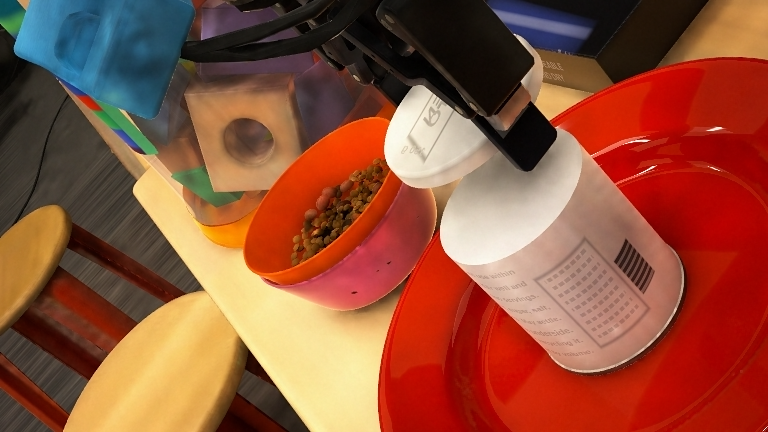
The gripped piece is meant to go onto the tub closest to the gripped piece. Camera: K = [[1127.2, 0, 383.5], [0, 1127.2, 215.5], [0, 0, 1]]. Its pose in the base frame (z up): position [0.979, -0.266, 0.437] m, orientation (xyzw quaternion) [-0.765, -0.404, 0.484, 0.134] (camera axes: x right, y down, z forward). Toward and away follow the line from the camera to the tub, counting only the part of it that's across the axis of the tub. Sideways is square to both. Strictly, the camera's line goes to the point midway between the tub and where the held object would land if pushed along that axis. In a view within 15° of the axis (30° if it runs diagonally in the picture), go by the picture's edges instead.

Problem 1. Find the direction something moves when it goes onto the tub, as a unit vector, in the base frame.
[0.00, 0.00, -1.00]
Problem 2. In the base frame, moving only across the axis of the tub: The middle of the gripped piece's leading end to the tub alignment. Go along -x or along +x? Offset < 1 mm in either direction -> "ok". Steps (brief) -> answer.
Move right ≈ -10.2 mm, along [-0.10, 1.00, 0.00]
Move farther from the camera ≈ -22.4 mm, along [-1.00, -0.10, 0.00]
x: -10.2 × -0.1 + -22.4 × -1.0 = 23.4 mm
Final answer: +x
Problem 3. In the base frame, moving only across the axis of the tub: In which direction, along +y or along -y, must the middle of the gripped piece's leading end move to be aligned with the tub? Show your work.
Move right ≈ -10.2 mm, along [-0.10, 1.00, 0.00]
Move farther from the camera ≈ -22.4 mm, along [-1.00, -0.10, 0.00]
y: -10.2 × 1.0 + -22.4 × -0.1 = -8.0 mm
Final answer: -y
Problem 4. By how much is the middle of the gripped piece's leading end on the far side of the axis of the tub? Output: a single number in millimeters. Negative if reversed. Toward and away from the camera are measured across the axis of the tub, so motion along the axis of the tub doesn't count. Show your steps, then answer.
Bottom at [466, 114], tub at [508, 193]
Gap along the axis ≈ 29.5 mm
Pushed straight on, it lands at [506, 157]
Its miss has a component of 27.9 px farther from the camera
Scale that way ≈ 1.25 px/mm
Offset = 27.9 / 1.25 = 22.3 mm
Final answer: 22.3
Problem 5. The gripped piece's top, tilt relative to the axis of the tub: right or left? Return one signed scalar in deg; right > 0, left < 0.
-1
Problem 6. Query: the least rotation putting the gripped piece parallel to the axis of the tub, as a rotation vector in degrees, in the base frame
[-1, -1, 0]
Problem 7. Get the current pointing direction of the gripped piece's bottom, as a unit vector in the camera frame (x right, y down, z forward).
[0.64, 0.58, 0.50]
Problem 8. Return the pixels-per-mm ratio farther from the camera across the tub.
1.3
